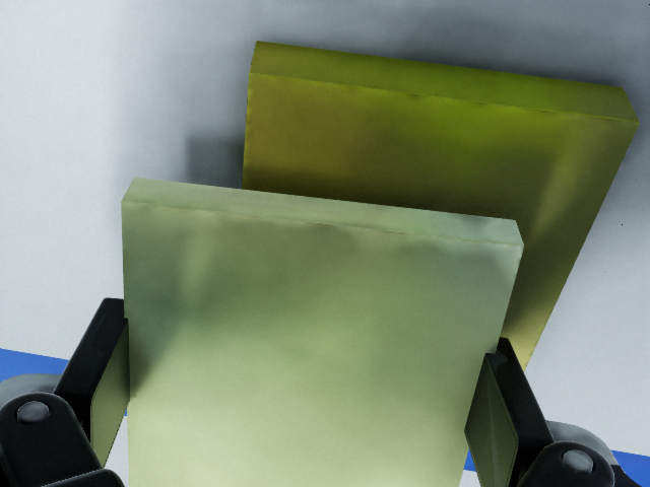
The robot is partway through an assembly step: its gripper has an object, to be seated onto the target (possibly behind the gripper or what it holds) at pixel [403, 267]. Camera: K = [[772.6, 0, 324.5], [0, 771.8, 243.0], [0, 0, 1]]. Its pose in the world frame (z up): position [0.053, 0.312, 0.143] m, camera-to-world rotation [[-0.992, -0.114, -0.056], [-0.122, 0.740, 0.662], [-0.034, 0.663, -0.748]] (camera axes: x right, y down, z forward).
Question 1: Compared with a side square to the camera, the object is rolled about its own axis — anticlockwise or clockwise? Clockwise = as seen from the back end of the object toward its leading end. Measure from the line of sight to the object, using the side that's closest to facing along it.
Clockwise
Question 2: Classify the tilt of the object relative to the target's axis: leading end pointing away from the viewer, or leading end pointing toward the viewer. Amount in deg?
Away, 12°
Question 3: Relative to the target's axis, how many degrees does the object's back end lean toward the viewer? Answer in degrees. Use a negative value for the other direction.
12
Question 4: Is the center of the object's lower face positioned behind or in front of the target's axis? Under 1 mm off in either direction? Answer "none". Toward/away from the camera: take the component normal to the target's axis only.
Behind
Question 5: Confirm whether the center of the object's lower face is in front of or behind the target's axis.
Behind
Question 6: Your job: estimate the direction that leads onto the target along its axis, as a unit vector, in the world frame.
[0.00, 0.00, -1.00]
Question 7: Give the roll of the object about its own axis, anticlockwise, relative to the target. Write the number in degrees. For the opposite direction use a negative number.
0
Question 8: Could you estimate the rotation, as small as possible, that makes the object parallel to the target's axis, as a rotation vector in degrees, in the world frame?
[-12, 0, 0]
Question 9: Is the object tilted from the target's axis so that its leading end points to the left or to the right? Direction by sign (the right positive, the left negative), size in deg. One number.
-1
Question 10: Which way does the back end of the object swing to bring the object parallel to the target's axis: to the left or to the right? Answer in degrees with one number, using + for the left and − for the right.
1
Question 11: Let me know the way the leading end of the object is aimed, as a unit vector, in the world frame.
[-0.01, 0.20, -0.98]
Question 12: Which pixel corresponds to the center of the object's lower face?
(308,350)
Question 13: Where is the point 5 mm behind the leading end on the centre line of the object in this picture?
(307,364)
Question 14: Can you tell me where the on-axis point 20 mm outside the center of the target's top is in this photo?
(407,332)
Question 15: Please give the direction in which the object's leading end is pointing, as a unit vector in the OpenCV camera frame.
[0.01, -0.50, 0.87]
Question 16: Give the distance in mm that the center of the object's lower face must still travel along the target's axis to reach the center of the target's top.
16.9 mm
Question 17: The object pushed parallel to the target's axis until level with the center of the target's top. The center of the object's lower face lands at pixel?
(312,295)
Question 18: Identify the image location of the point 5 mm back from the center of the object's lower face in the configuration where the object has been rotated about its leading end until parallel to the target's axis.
(307,367)
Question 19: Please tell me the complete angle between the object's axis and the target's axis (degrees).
12°
